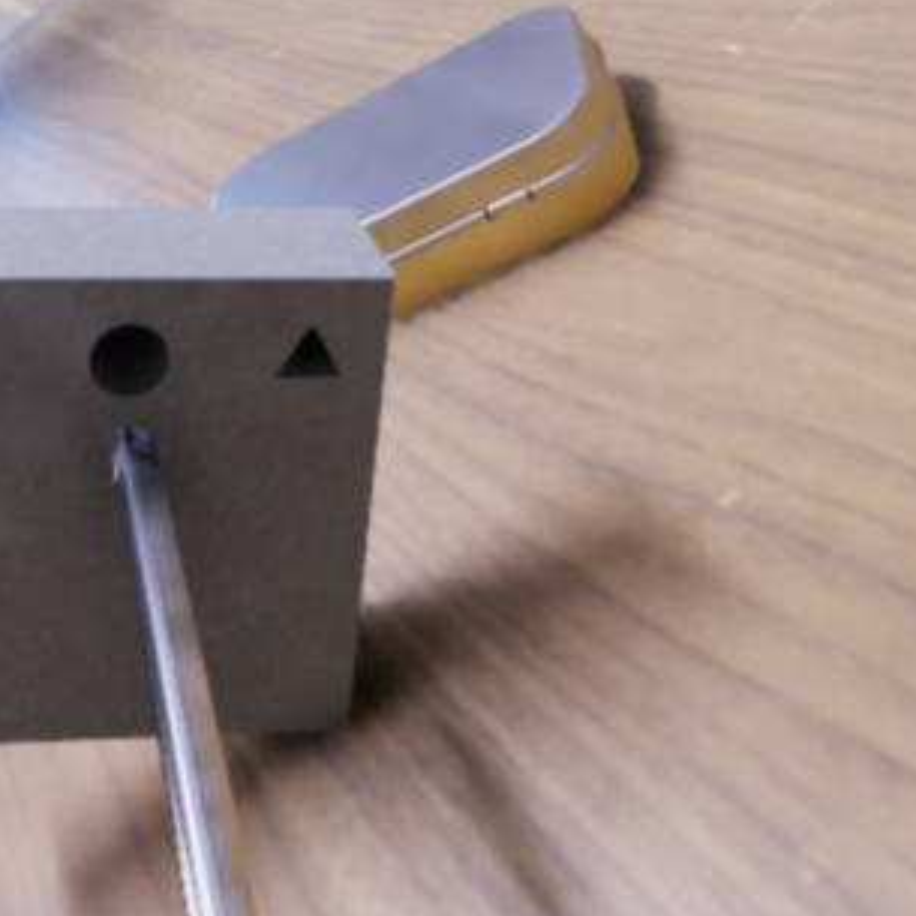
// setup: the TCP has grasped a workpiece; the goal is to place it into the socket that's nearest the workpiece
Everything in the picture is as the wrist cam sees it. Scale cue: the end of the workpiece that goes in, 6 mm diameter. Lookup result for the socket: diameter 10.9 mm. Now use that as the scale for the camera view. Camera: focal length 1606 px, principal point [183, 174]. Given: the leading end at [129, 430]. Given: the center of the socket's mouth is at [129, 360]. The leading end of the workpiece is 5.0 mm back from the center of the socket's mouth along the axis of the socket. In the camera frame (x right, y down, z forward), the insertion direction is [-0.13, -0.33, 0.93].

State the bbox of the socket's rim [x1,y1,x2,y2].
[89, 324, 169, 396]
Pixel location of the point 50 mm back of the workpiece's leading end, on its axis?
[170, 655]
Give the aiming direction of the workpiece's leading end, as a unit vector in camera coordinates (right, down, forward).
[-0.12, -0.33, 0.94]
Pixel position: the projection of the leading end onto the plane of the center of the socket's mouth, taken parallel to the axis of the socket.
[125, 412]
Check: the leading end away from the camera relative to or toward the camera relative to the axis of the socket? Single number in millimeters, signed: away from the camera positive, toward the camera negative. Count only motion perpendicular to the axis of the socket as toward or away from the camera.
7.7
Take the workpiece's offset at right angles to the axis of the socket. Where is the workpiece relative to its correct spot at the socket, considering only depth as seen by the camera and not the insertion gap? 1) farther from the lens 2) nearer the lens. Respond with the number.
1
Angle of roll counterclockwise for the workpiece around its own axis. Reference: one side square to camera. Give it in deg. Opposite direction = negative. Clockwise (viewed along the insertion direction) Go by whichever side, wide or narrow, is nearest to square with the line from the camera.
-23
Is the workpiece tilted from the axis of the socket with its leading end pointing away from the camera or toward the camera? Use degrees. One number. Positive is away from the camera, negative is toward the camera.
1
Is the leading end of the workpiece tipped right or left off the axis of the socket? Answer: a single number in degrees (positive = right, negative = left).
0
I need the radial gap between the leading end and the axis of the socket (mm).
7.9 mm
